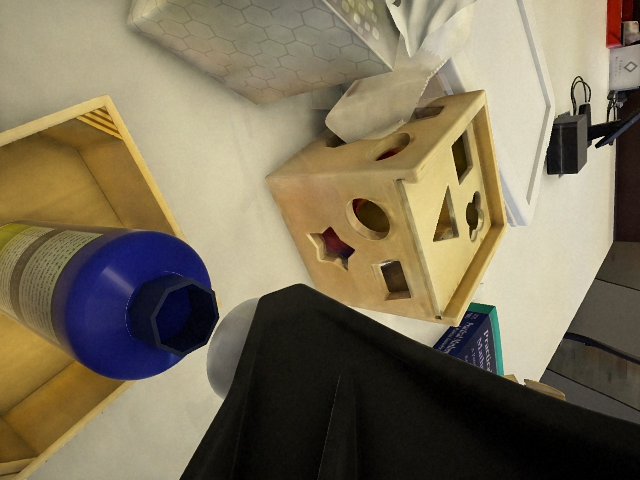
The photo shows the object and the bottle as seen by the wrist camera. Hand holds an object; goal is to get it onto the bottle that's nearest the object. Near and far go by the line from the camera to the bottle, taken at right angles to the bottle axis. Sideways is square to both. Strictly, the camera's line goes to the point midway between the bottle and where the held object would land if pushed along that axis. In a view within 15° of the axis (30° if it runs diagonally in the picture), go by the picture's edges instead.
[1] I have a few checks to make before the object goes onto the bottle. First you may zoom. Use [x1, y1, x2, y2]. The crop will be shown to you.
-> [120, 230, 370, 480]
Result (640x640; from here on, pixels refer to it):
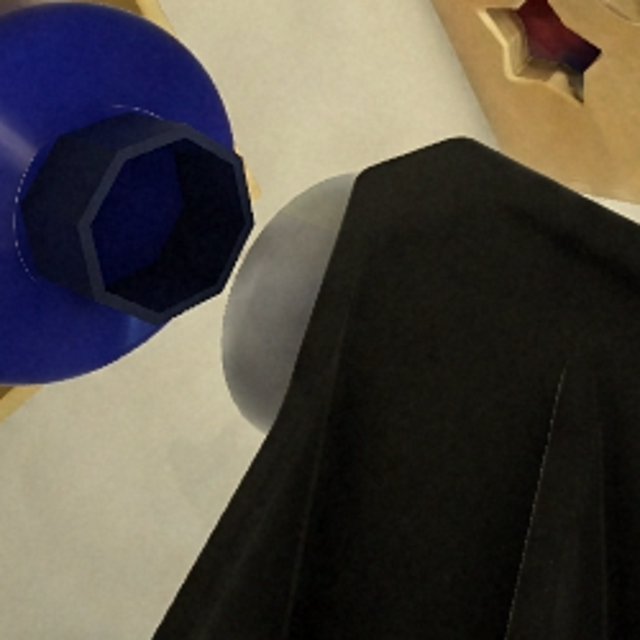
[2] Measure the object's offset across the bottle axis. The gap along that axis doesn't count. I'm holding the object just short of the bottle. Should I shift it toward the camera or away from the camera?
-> I should shift it toward the camera.
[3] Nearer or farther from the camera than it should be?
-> farther
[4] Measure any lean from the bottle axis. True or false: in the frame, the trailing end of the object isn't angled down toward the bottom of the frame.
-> False
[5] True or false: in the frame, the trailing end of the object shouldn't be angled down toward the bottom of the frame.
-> True
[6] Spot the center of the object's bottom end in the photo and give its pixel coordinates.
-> (338, 305)
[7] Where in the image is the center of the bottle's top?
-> (172, 225)
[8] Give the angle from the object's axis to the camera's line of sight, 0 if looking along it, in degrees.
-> 43 degrees
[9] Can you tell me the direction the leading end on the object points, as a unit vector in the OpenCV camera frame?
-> [-0.72, -0.11, 0.68]
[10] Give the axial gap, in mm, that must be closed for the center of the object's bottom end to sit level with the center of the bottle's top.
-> 25 mm
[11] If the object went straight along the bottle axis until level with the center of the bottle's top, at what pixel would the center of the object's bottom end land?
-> (202, 258)
